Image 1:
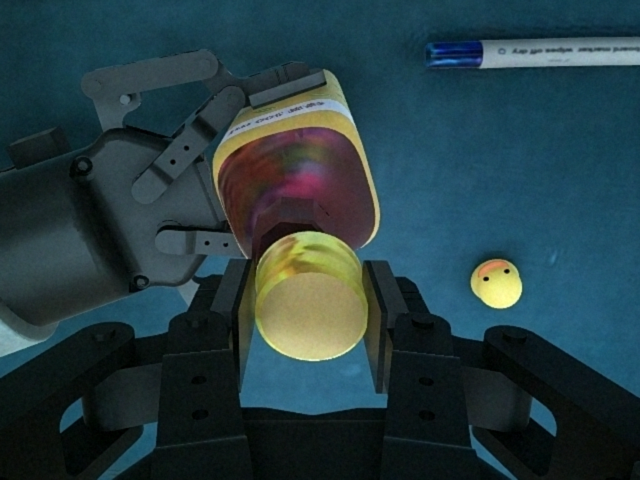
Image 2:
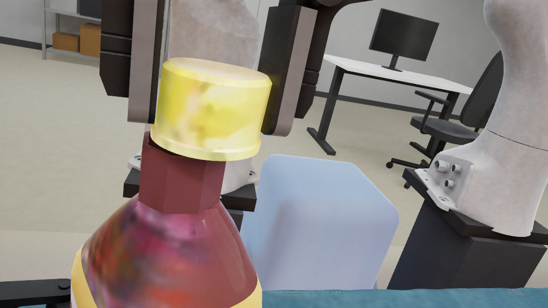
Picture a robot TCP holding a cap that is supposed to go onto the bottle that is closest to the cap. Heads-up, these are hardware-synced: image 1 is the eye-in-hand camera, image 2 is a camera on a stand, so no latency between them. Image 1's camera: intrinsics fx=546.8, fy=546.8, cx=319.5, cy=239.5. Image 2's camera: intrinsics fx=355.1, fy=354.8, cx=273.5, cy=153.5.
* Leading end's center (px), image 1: (309, 279)
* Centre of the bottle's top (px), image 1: (292, 256)
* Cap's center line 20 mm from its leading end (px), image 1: (310, 312)
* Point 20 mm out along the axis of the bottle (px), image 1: (290, 288)
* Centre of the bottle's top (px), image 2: (185, 141)
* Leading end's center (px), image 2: (206, 140)
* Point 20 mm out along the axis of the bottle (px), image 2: (193, 80)
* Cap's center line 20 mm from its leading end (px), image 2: (216, 77)
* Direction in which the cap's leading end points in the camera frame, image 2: [-0.22, 0.91, 0.35]
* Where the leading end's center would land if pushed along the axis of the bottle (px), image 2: (205, 150)
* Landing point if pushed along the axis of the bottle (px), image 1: (309, 274)
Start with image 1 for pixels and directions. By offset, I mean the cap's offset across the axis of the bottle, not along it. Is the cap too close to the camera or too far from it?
Too far
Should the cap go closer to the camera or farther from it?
Closer
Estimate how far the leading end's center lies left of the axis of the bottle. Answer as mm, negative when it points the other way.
-5.3
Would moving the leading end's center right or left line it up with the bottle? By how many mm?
Left, 5.3 mm
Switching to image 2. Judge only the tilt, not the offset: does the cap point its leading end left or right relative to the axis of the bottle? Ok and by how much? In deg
0 degrees
